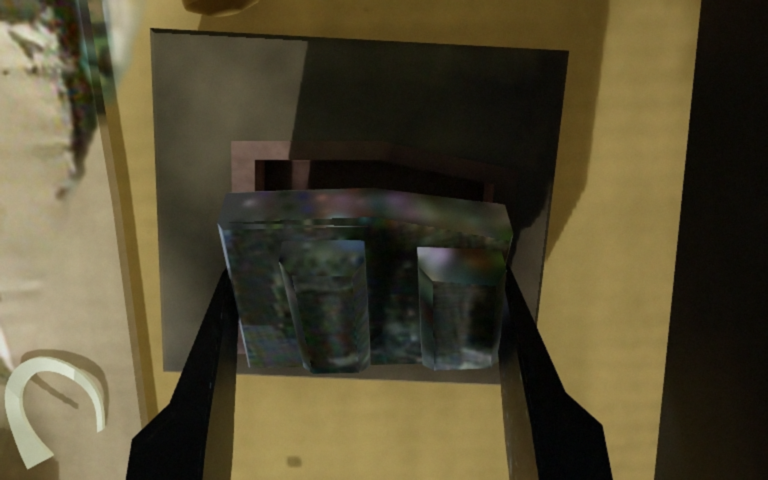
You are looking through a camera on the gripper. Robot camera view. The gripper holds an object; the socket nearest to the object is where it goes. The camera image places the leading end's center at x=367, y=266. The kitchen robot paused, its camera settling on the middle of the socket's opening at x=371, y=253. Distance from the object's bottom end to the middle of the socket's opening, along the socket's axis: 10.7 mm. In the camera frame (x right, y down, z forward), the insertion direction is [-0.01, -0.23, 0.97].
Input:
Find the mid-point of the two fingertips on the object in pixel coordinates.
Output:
x=367, y=262
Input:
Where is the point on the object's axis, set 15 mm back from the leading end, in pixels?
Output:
x=368, y=319
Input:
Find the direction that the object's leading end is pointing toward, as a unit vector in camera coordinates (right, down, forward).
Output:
[-0.03, -0.66, 0.75]
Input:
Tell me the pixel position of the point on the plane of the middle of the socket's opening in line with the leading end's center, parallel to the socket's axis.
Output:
x=368, y=253
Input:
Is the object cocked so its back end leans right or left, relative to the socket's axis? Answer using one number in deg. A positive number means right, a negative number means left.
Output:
1
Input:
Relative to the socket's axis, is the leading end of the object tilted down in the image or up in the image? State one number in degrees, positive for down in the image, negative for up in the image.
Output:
-28
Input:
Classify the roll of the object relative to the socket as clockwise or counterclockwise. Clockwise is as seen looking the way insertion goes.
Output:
counterclockwise
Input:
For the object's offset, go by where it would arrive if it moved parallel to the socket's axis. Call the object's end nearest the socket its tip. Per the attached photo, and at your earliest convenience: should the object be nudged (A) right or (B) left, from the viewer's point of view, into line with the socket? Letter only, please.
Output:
A
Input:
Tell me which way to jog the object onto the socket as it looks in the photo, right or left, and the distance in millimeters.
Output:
Right, 1 millimeter
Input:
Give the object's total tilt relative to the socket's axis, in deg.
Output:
28°
